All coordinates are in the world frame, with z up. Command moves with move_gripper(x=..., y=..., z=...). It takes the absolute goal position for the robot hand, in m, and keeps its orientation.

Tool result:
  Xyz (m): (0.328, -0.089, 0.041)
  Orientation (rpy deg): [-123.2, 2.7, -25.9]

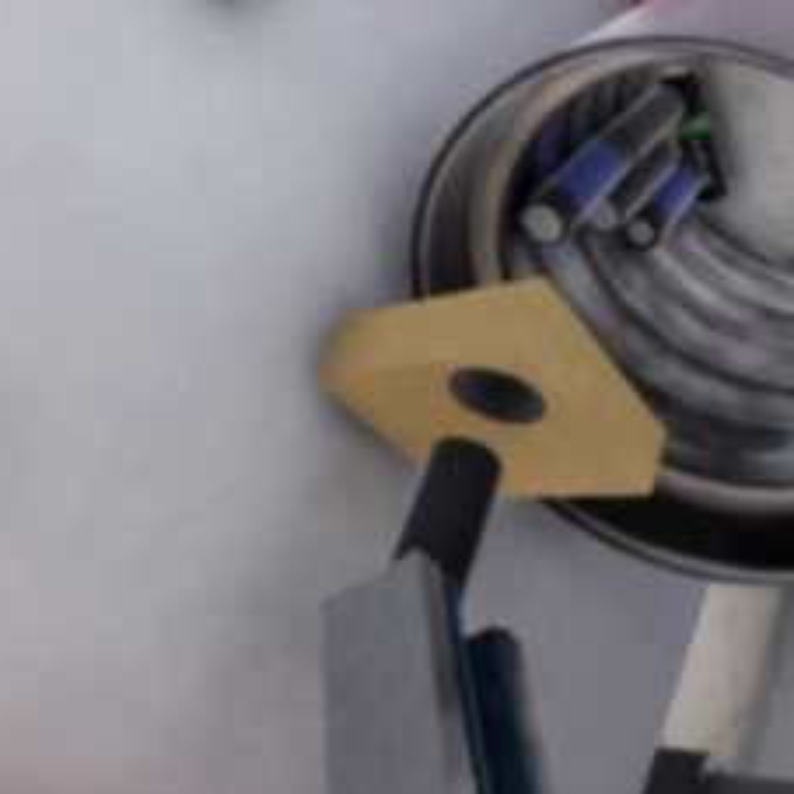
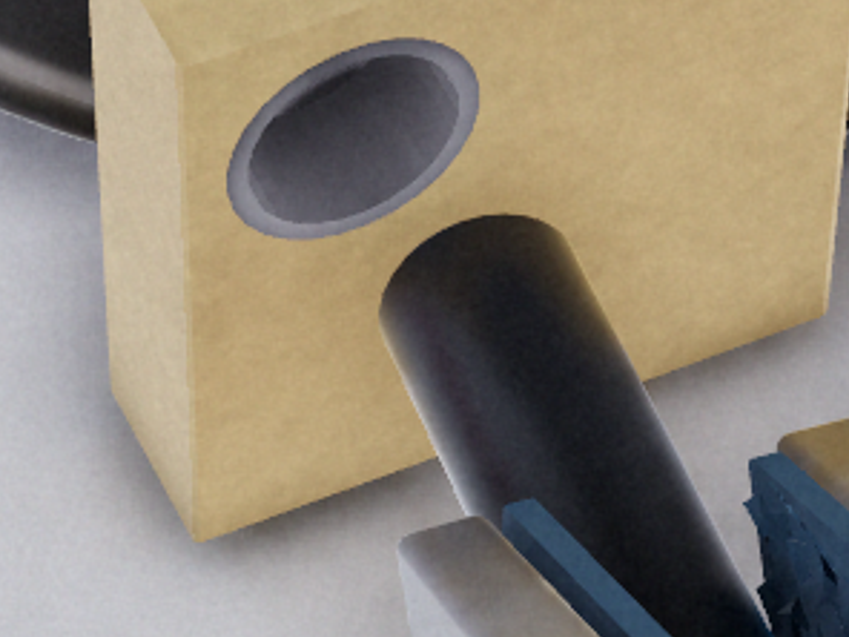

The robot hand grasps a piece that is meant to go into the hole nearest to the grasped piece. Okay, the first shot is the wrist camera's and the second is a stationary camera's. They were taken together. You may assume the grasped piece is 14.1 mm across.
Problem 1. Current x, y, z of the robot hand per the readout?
(0.328, -0.089, 0.041)

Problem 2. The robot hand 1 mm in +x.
move_gripper(x=0.329, y=-0.089, z=0.041)
